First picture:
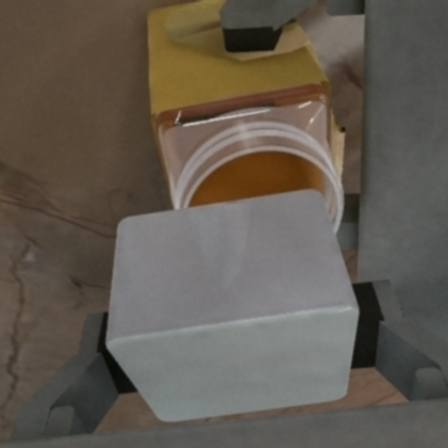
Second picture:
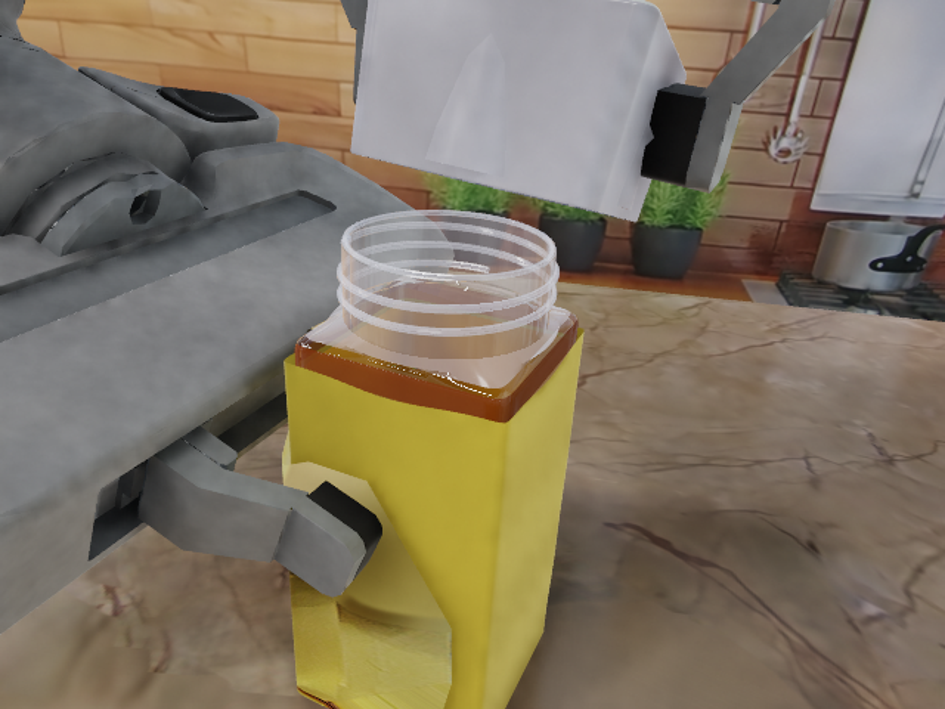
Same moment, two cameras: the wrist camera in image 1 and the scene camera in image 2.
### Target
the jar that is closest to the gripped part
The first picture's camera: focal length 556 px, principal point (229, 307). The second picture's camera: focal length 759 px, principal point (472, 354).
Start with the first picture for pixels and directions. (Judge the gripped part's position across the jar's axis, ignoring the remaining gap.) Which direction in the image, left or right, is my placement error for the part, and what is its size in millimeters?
Left, 11.5 mm
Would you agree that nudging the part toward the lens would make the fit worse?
No
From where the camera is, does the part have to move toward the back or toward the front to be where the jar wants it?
front
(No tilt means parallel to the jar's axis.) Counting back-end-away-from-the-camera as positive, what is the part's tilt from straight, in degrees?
16 degrees
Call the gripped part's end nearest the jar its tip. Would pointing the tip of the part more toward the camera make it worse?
Yes
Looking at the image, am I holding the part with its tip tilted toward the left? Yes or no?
No
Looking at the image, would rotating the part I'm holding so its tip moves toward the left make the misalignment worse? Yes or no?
No
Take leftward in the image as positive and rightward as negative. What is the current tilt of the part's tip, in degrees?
-5°
